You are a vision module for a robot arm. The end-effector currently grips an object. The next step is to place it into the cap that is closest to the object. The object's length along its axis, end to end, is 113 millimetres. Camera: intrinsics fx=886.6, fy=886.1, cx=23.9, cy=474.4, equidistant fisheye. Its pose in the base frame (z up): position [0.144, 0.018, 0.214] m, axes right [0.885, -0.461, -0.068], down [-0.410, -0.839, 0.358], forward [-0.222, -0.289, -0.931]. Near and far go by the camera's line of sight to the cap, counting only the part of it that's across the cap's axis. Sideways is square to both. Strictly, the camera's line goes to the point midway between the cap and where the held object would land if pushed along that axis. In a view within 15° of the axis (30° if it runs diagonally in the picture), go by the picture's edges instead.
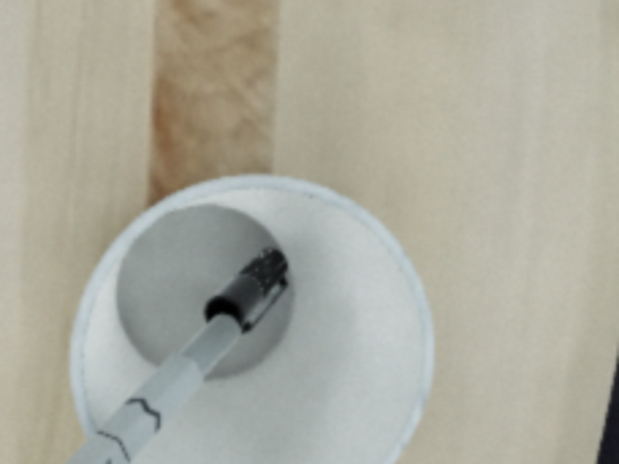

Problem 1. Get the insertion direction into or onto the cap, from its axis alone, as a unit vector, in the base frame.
[0.53, 0.00, -0.85]
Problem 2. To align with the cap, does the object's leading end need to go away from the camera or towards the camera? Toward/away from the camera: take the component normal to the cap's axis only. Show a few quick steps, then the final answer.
Leading end at (225, 328), cap at (223, 315)
Gap along the axis ≈ 9.6 mm
Pushed straight in, it lands at (237, 315)
Its miss has a component of 9.9 px towards the camera
Scale that way ≈ 2.94 px/mm
Offset = 9.9 / 2.94 = 3.4 mm
Answer: away
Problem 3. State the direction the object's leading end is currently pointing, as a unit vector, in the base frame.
[0.60, 0.02, -0.80]
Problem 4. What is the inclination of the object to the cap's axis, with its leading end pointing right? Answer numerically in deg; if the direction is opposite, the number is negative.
1
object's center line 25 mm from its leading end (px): (186, 370)
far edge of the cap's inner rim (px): (213, 327)
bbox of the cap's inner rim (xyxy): [207, 299, 240, 332]
